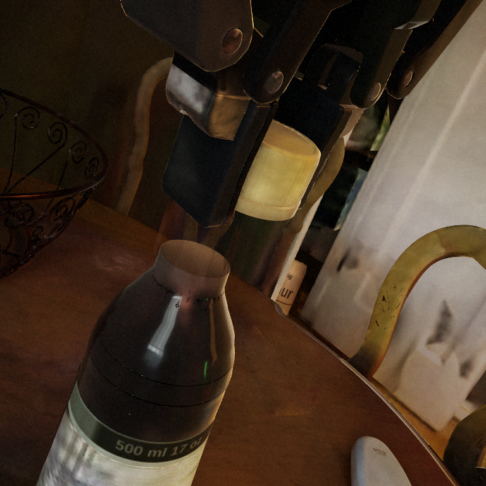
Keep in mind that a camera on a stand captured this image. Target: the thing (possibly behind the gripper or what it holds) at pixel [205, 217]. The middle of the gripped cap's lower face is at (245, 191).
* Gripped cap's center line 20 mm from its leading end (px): (270, 131)
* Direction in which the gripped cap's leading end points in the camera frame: [-0.35, 0.81, 0.46]
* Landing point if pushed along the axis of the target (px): (229, 234)

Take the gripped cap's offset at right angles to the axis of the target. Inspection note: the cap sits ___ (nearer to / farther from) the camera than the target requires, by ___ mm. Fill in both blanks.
Nearer to, 6.6 mm

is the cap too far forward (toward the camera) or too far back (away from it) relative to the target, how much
too far forward, 6.6 mm

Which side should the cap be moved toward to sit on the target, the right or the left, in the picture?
left

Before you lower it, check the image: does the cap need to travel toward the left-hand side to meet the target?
Yes

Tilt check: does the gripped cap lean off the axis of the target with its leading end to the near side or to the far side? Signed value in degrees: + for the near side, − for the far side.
-5

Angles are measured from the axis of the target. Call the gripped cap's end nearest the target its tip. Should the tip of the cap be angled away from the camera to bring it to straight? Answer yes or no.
no
